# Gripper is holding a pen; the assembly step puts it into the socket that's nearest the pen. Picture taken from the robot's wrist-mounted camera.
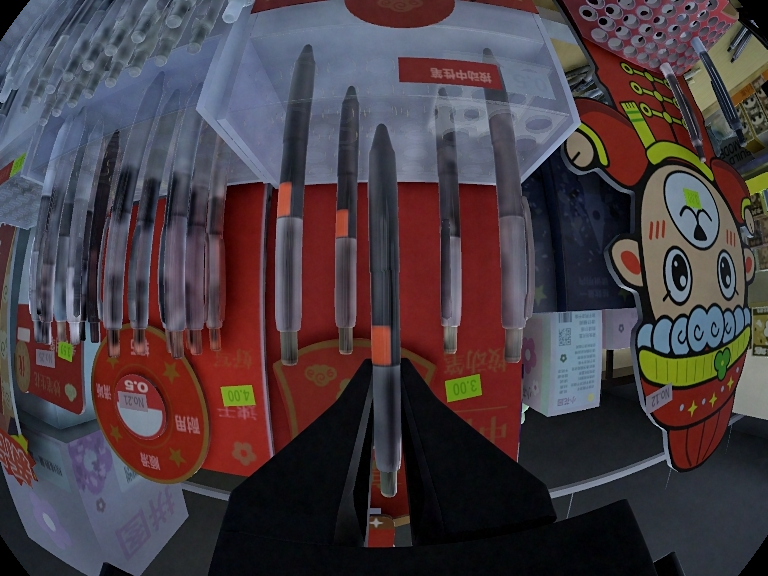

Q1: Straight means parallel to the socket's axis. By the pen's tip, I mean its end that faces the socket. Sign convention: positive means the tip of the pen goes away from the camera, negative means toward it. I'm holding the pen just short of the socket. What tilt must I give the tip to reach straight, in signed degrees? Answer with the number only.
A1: 3
